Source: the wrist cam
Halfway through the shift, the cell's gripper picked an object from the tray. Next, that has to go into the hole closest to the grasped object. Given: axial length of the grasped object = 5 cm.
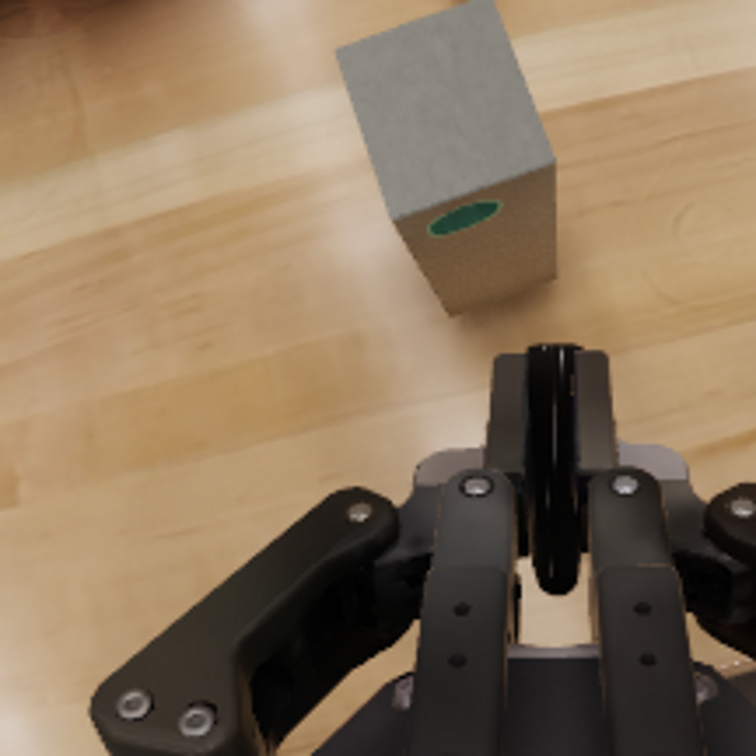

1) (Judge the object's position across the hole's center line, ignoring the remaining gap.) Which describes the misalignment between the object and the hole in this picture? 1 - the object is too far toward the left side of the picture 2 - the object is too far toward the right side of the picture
2
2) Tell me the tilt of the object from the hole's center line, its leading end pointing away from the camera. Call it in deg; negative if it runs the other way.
-1.8
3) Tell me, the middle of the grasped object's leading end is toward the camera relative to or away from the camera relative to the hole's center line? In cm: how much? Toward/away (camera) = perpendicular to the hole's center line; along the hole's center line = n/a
Can't tell exactly from this view: somewhere between 0.10 cm toward and 1.10 cm away. A closer look or another angle would help.
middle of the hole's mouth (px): [463, 218]
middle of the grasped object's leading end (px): [553, 346]
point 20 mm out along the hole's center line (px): [495, 307]
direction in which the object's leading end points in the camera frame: [-0.02, -0.99, 0.10]
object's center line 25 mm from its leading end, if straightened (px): [597, 462]
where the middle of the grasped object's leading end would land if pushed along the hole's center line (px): [501, 206]
